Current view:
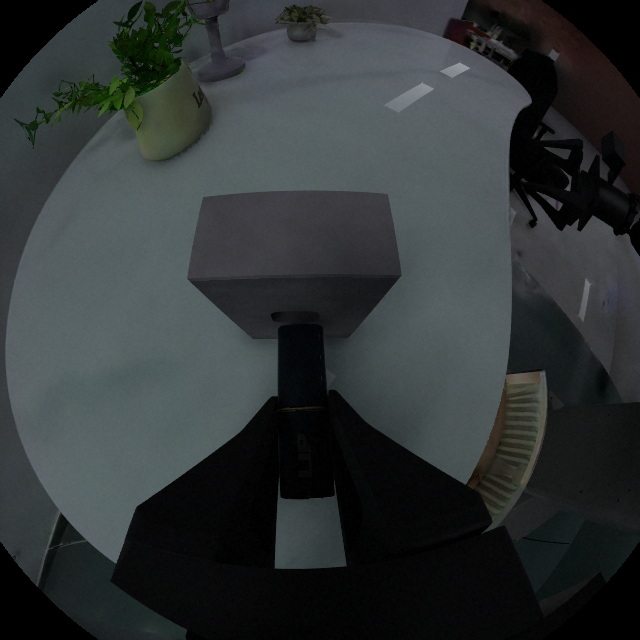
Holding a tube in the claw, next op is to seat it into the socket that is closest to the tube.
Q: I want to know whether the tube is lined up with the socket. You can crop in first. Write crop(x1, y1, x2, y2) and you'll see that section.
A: crop(170, 280, 410, 520)
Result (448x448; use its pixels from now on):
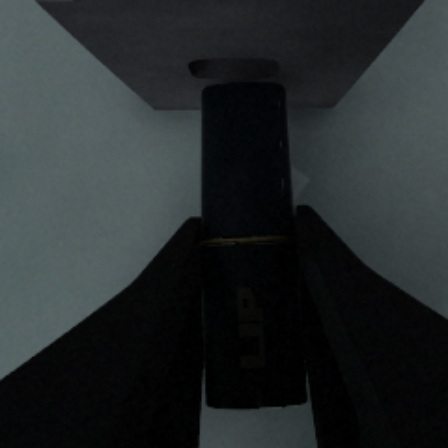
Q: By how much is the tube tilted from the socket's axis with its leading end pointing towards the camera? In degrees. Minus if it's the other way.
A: -15
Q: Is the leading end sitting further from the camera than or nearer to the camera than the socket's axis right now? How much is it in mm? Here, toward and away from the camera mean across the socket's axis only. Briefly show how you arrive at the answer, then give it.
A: Leading end at [243, 98], socket at [234, 69]
Gap along the axis ≈ 6.4 mm
Pushed straight in, it lands at [243, 73]
Its miss has a component of 4.6 px further from the camera
Scale that way ≈ 0.99 px/mm
Offset = 4.6 / 0.99 = 4.6 mm
Answer: further, 4.6 mm
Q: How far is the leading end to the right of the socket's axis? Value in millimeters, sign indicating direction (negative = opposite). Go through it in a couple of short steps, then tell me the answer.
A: Leading end at [243, 98], socket at [234, 69]
Gap along the axis ≈ 6.4 mm
Pushed straight in, it lands at [243, 73]
Its miss has a component of 9.6 px to the right
Scale that way ≈ 4.03 px/mm
Offset = 9.6 / 4.03 = 2.4 mm
Answer: 2.4
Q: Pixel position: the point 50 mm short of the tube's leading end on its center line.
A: [251, 304]
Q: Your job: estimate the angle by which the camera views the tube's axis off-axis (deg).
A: 64°
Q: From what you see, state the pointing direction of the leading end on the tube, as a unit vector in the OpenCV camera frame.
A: [-0.06, -0.87, 0.48]
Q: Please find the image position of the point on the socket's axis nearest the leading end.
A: [234, 95]
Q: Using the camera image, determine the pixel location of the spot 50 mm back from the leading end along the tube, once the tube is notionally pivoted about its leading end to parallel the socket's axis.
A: [248, 300]
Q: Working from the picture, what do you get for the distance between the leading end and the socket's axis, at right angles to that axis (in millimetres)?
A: 5.2 mm
